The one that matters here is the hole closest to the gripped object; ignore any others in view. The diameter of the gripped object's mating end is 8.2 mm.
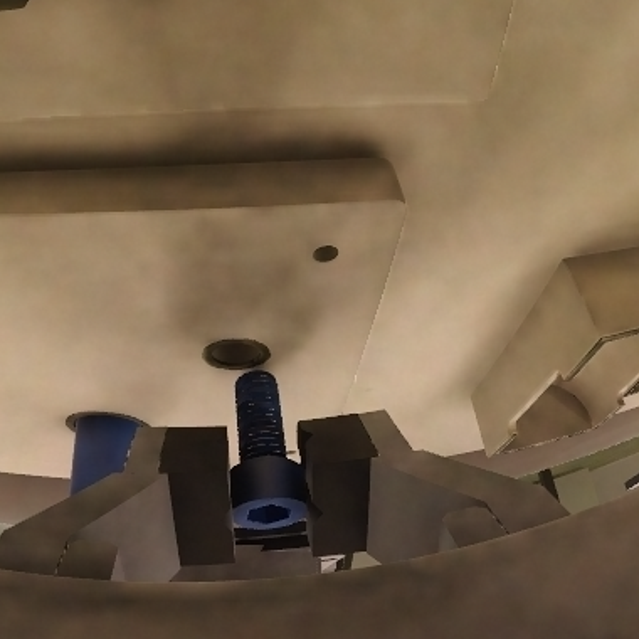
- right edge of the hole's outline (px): (260, 353)
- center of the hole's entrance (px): (236, 355)
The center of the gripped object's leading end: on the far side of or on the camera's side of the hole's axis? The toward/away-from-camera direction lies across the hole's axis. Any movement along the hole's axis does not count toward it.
far side
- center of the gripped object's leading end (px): (256, 383)
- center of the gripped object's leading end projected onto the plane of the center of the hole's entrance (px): (255, 370)
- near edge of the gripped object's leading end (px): (255, 370)
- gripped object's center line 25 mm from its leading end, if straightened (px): (265, 509)
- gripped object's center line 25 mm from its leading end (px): (268, 499)
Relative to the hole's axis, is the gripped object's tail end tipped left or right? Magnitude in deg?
right, 1°
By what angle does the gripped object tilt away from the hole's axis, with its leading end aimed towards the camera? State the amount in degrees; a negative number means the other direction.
-13
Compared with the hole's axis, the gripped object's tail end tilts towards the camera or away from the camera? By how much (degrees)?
towards, 13°
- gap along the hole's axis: 3 mm
